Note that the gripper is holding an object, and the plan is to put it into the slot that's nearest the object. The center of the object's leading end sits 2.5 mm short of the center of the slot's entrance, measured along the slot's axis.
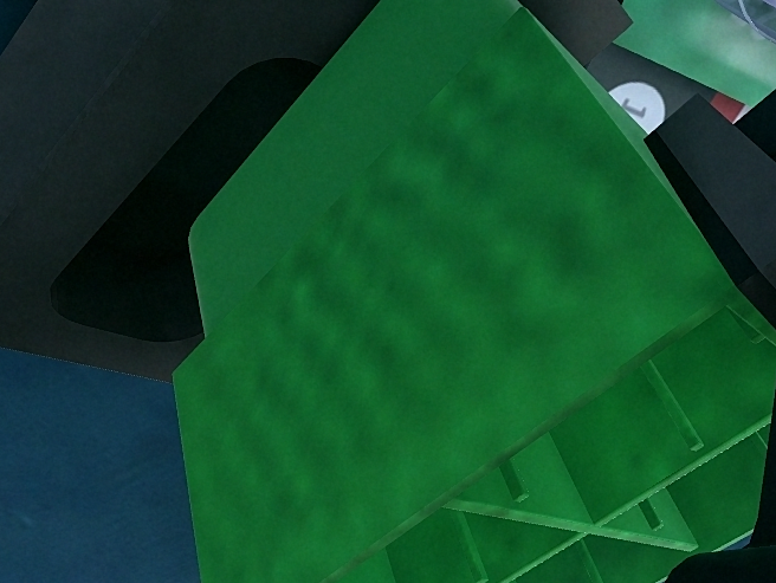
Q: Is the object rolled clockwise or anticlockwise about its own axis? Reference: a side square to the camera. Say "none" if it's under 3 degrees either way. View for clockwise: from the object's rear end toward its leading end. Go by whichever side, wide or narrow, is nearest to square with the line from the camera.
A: anticlockwise
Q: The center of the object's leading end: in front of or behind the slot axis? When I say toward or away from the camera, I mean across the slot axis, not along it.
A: in front
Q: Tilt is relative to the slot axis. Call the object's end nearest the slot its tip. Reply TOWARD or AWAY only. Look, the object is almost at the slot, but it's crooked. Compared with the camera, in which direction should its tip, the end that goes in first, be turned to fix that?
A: TOWARD
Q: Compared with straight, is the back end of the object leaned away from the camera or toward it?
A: Toward the camera
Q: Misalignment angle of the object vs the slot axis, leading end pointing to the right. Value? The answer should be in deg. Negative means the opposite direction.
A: 0
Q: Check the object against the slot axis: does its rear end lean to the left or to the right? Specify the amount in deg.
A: 0 degrees
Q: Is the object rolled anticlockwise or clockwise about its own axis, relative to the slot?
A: anticlockwise
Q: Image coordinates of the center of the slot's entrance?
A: (219, 225)
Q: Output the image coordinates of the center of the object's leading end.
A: (361, 156)
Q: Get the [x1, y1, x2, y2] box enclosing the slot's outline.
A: [48, 58, 394, 340]
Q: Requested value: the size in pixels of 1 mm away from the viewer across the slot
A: 4.6
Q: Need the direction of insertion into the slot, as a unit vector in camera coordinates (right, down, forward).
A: [-0.31, -0.81, 0.50]
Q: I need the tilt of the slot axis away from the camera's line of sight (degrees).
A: 48 degrees
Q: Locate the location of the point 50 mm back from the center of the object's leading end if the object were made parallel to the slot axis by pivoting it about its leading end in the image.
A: (485, 463)
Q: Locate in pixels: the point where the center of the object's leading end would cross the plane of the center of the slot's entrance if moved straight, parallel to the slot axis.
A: (356, 144)
